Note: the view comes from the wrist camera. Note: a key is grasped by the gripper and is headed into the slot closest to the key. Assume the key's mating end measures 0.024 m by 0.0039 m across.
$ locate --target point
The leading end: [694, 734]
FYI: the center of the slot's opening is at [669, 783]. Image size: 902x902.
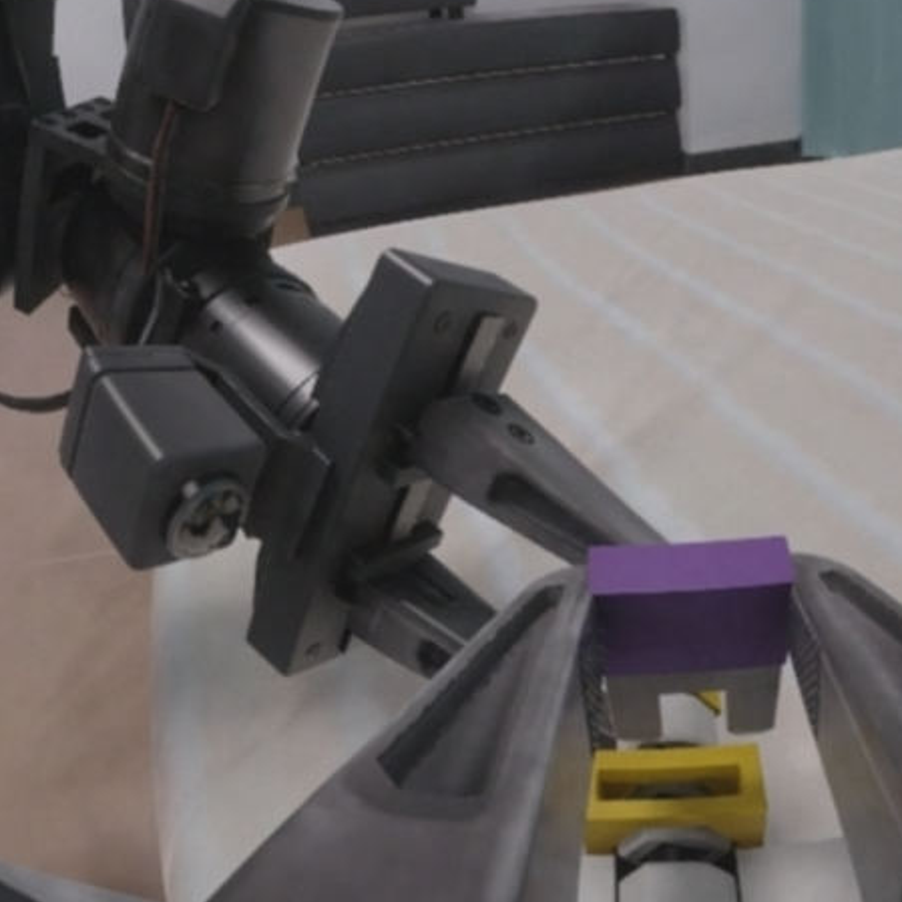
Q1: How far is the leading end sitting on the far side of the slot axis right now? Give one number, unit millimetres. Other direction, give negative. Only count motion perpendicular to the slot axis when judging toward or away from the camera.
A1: -1
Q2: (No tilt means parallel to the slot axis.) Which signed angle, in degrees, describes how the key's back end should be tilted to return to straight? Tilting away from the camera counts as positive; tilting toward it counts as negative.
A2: +4°
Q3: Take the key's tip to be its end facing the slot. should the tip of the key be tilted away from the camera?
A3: no
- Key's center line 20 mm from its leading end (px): [692, 668]
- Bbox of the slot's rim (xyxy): [596, 764, 744, 800]
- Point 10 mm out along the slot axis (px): [666, 756]
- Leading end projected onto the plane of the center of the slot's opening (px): [696, 785]
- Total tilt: 4°
